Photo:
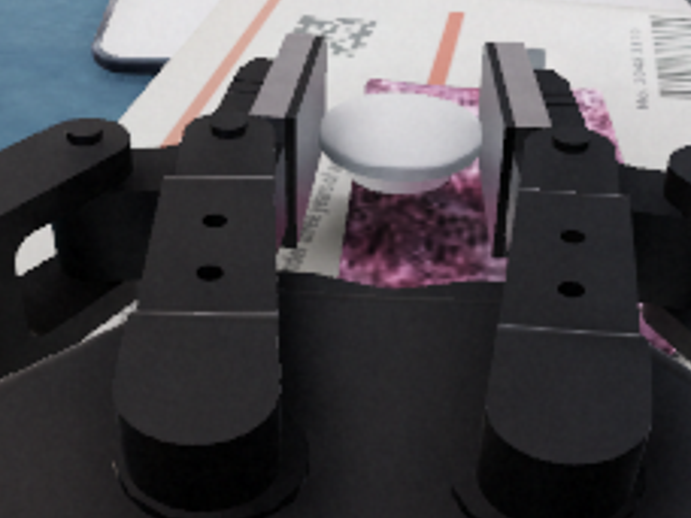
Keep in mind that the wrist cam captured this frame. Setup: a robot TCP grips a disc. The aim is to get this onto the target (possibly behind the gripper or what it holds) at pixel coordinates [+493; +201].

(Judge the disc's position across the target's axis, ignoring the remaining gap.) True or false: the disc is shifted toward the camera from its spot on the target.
True
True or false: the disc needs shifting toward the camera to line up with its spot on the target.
False
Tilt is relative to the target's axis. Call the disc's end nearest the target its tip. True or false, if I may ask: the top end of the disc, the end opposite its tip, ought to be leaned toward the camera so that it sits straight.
True
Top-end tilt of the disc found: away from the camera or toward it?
The top end is tilted 8° away from the camera.
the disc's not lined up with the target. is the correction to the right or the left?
to the right
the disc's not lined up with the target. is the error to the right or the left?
to the left
